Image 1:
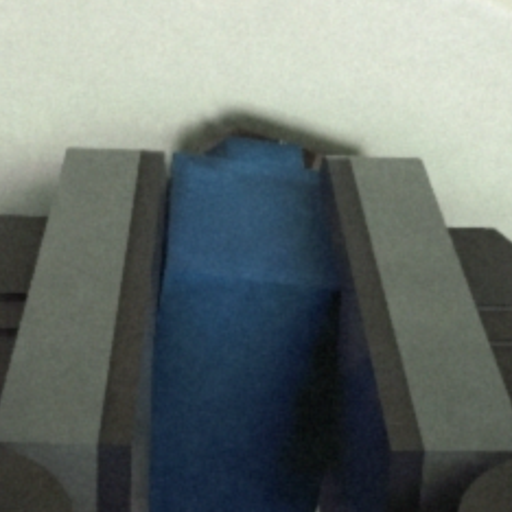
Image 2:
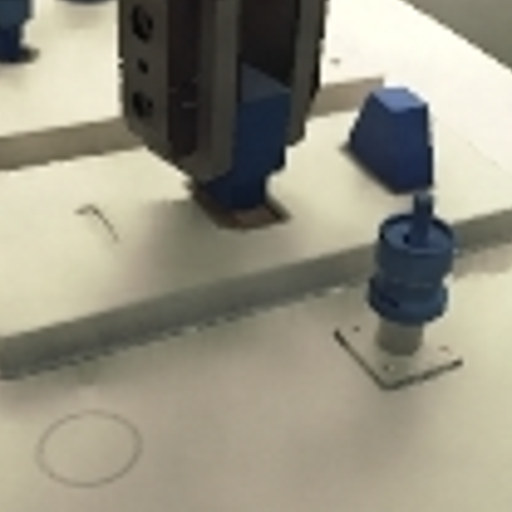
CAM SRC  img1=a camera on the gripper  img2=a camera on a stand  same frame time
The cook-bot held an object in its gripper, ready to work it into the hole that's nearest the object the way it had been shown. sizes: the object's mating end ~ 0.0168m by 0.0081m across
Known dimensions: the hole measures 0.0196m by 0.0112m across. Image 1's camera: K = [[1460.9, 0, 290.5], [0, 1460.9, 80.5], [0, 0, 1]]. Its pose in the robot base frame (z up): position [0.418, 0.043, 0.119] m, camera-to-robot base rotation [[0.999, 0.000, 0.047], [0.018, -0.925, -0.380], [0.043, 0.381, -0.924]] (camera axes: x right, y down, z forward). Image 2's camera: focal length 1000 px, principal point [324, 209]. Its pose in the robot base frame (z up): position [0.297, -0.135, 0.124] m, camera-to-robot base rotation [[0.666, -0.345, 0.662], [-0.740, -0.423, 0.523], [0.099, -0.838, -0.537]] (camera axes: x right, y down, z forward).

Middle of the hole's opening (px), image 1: [238, 249]
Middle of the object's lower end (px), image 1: [235, 233]
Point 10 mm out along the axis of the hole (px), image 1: [240, 314]
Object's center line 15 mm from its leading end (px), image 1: [238, 331]
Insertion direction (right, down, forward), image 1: [-0.04, -0.38, 0.92]
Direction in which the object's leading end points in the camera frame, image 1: [-0.05, -0.37, 0.93]
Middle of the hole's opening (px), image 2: [233, 198]
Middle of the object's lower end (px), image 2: [226, 192]
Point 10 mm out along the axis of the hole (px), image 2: [236, 155]
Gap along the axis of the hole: 0.7 mm
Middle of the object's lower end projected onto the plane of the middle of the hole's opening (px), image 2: [226, 195]
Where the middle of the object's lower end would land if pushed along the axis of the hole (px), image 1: [235, 229]

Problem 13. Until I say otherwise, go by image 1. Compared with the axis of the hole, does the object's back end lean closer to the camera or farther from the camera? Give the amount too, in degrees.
1° closer

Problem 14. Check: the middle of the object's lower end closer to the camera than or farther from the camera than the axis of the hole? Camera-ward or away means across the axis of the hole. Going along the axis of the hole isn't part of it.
Closer

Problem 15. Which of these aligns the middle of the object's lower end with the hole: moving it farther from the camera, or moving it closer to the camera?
Farther

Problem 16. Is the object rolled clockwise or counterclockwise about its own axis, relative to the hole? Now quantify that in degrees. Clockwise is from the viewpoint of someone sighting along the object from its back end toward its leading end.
10° counterclockwise

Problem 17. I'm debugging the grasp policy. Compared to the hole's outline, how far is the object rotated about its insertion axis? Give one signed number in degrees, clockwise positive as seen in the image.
-10°

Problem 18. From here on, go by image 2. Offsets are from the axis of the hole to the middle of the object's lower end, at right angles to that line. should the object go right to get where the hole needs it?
yes

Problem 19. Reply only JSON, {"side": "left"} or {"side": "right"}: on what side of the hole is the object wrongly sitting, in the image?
{"side": "left"}
